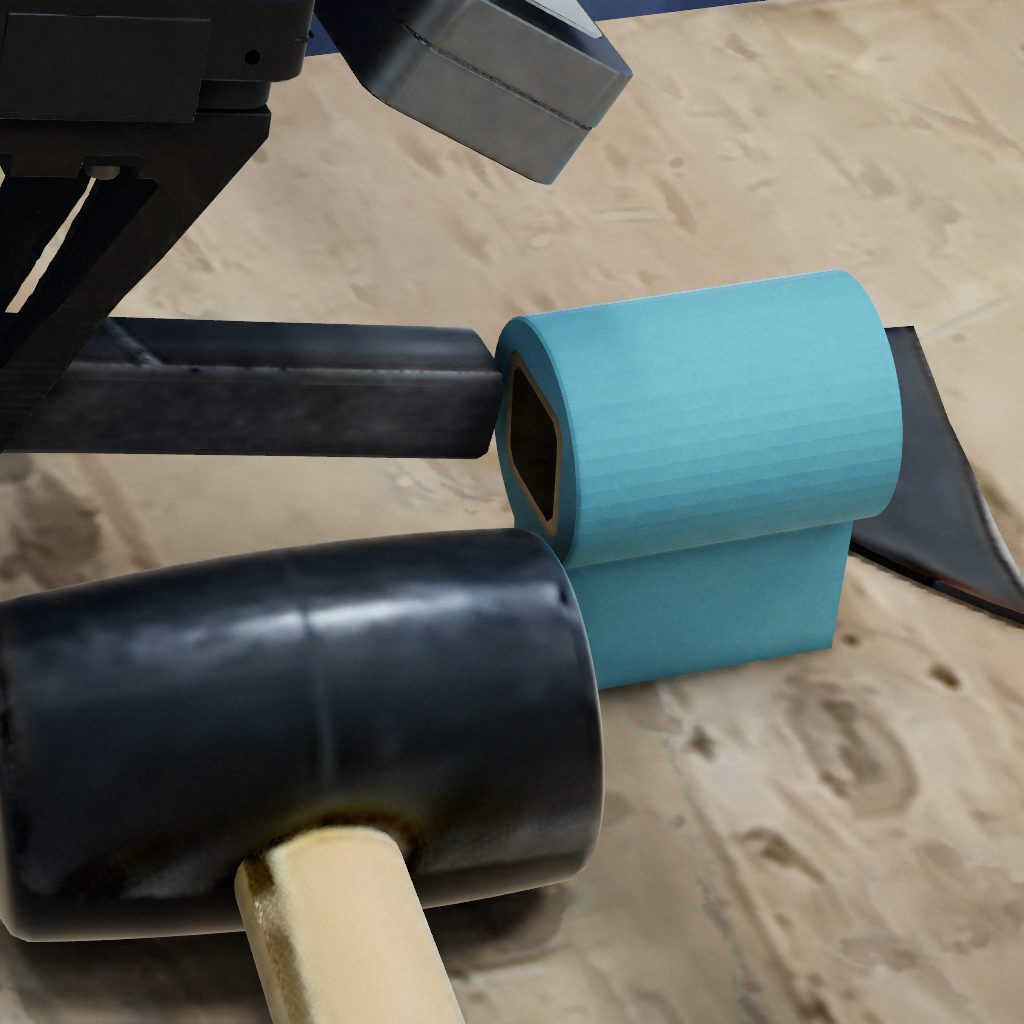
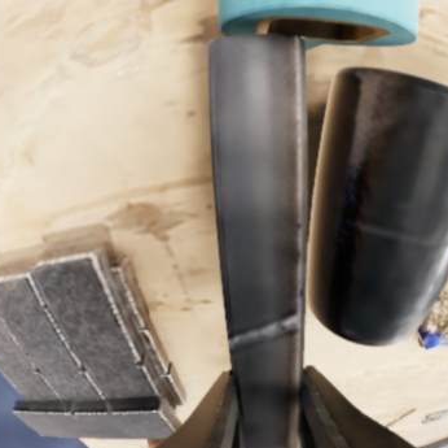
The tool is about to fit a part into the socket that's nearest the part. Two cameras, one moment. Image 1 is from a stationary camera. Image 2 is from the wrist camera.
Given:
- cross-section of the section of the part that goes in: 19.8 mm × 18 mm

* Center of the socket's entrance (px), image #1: (533, 444)
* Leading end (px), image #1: (480, 393)
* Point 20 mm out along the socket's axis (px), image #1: (423, 461)
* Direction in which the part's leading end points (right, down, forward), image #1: [0.91, 0.00, 0.40]
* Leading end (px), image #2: (256, 45)
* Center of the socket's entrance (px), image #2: (318, 30)
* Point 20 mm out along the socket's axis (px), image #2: (316, 107)
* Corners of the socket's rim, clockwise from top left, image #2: (271, 18), (383, 31), (351, 41), (265, 35)
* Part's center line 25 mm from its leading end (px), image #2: (259, 149)
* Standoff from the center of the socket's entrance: 4.9 mm
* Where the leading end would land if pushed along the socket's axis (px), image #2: (256, 26)
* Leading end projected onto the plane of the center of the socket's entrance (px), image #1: (507, 389)

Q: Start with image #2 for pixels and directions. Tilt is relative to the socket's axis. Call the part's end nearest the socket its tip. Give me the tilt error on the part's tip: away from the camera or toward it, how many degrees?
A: Away from the camera, 11°

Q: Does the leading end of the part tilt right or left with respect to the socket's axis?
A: Left

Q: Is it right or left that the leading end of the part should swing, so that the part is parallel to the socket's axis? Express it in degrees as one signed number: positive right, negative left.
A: 2

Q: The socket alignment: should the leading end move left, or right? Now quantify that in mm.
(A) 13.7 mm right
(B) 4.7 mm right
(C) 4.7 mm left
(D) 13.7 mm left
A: A

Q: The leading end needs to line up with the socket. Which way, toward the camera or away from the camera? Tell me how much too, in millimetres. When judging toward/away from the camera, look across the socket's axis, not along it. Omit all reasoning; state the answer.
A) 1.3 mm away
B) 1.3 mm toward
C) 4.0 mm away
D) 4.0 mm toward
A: C
